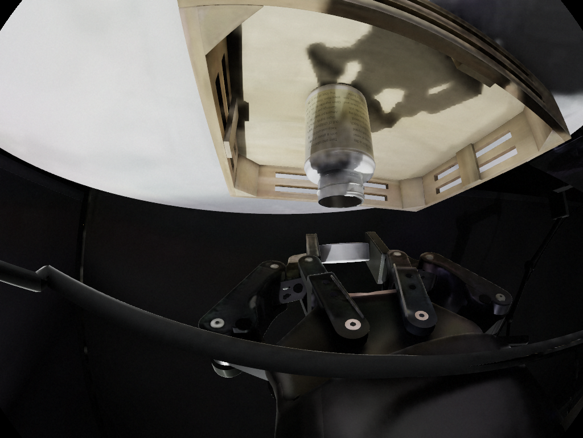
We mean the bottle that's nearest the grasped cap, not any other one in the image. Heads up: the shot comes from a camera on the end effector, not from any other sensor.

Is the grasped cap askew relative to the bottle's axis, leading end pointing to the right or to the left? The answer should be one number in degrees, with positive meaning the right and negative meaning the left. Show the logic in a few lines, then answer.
Leading end at [341, 246]
10 mm back along its center line: [342, 260]
If it were straight, that would be at [341, 260]
The difference has a component of 0.7 px to the right
At about 1.41 px/mm, that's 0.7 / 1.41 = 0.5 mm
Its tail end leans asin(0.5 / 10) = 3° that way, so its leading end points to the left
So: -3
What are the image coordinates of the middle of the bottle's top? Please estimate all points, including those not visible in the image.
[341, 202]
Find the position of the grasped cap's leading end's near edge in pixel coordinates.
[341, 243]
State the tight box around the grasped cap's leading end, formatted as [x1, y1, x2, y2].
[313, 242, 369, 248]
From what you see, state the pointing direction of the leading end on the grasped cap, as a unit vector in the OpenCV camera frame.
[-0.03, -0.98, 0.21]
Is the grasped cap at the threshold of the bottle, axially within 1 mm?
No
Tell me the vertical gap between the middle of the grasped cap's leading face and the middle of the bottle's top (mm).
32.8 mm
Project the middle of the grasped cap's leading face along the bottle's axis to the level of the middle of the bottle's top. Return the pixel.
[340, 201]
